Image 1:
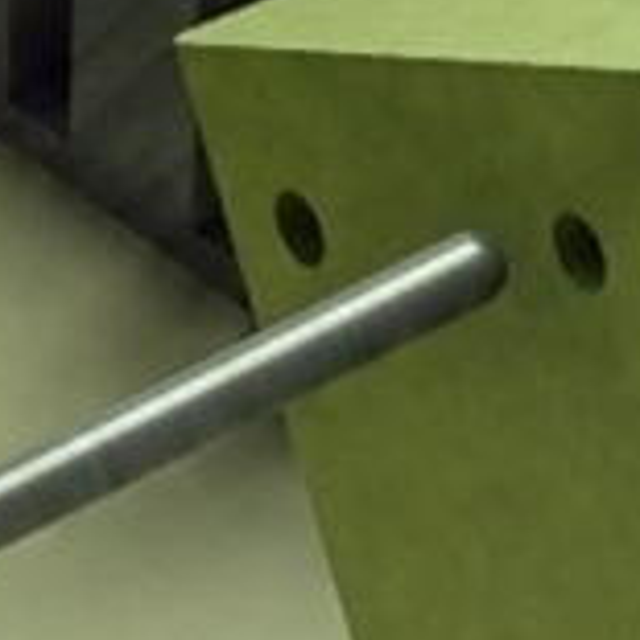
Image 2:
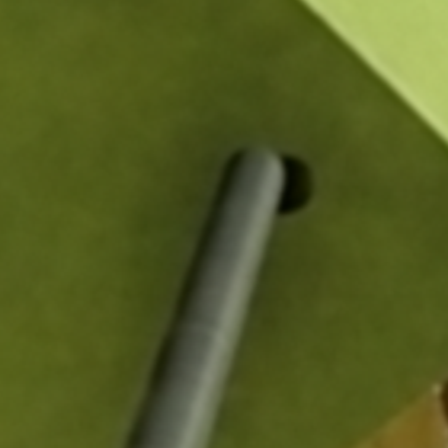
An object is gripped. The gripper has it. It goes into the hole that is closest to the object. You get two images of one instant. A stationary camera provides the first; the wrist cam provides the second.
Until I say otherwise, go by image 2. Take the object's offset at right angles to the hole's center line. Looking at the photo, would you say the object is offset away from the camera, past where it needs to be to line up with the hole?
No

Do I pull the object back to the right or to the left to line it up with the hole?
right

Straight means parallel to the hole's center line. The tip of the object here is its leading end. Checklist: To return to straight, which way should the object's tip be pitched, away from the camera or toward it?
The tip should be pitched 3° toward the camera.

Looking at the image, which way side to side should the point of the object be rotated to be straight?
Left
